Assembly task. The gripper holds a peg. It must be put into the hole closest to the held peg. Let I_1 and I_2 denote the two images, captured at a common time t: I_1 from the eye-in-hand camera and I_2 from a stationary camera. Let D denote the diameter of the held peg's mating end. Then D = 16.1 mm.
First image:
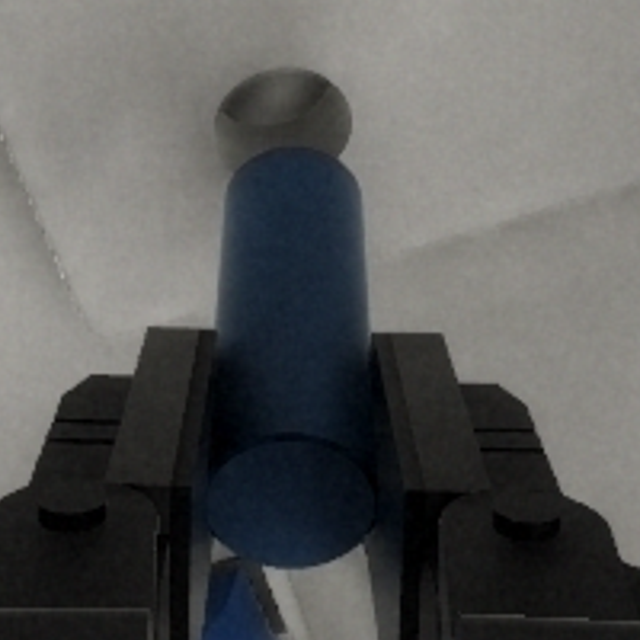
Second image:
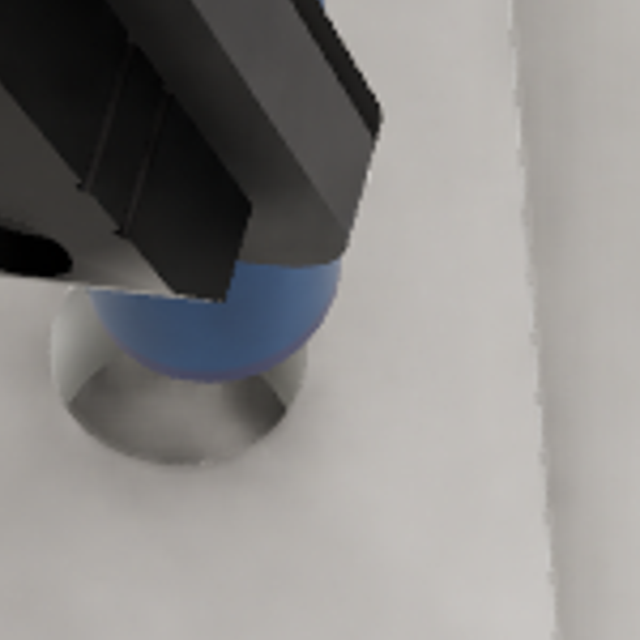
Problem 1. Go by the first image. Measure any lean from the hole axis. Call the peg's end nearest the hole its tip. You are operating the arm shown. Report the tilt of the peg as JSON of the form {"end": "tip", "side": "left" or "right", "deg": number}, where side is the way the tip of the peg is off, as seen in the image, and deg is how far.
{"end": "tip", "side": "right", "deg": 7}
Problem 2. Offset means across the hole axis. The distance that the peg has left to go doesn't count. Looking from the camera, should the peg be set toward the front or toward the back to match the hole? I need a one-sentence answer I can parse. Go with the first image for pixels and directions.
It should be set toward the front.
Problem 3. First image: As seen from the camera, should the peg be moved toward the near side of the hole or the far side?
near
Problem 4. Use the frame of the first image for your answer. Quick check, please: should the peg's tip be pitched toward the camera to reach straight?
Yes
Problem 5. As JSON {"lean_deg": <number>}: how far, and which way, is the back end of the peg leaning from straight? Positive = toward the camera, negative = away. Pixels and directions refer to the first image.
{"lean_deg": 5}
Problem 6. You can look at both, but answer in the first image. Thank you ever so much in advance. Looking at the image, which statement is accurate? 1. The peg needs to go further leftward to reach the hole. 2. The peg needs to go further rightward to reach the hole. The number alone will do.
2
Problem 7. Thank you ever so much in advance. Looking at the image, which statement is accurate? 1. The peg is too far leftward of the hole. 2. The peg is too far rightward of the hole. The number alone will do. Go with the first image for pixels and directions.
1
